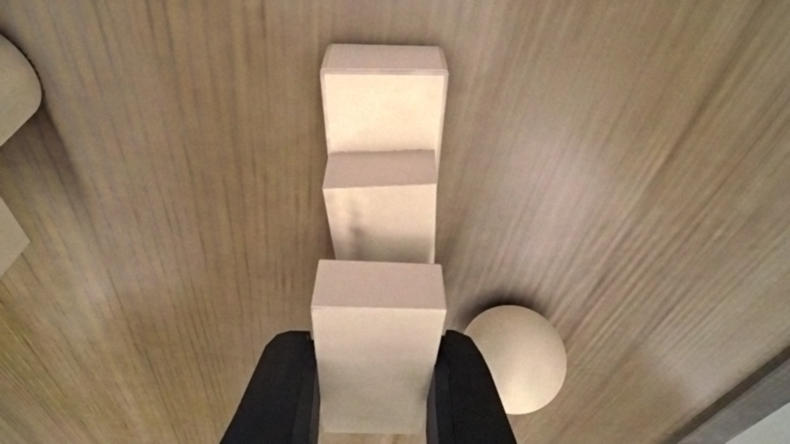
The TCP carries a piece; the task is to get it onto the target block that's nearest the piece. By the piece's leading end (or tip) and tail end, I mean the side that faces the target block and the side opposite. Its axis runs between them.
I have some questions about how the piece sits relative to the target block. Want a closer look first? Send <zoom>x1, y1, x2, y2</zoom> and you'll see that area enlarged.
<zoom>220, 124, 540, 444</zoom>
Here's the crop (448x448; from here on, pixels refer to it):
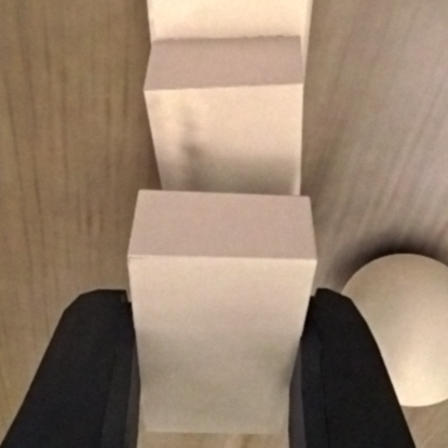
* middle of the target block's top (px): (231, 201)
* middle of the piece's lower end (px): (219, 296)
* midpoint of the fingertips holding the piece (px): (218, 313)
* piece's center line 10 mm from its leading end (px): (218, 340)
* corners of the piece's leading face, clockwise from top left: (138, 188), (310, 193), (277, 374), (151, 372)
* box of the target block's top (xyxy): [140, 81, 305, 287]
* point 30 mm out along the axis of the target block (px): (233, 334)
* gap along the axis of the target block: 14 mm
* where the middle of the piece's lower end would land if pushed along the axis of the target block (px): (219, 241)
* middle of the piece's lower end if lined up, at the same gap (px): (232, 257)
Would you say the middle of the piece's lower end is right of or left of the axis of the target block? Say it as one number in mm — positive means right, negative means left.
-3
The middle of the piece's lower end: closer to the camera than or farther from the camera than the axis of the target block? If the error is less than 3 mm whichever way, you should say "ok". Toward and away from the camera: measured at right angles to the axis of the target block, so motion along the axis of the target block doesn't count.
farther
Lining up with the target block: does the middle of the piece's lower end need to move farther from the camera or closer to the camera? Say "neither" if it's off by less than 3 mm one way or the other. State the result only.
closer
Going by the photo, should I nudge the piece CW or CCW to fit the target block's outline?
Nudge it 5.6° CCW.
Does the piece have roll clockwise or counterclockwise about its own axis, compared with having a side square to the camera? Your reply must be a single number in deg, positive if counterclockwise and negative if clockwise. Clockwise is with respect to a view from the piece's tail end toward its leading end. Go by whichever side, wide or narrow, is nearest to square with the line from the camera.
-1.2
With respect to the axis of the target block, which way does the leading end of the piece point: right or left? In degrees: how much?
right, 0.6°
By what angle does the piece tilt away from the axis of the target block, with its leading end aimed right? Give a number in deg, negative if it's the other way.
0.6
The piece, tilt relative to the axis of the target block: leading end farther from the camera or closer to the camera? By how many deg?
farther, 2.3°
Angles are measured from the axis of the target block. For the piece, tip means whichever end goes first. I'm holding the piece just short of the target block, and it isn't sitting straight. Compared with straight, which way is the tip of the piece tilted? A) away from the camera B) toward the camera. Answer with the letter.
A
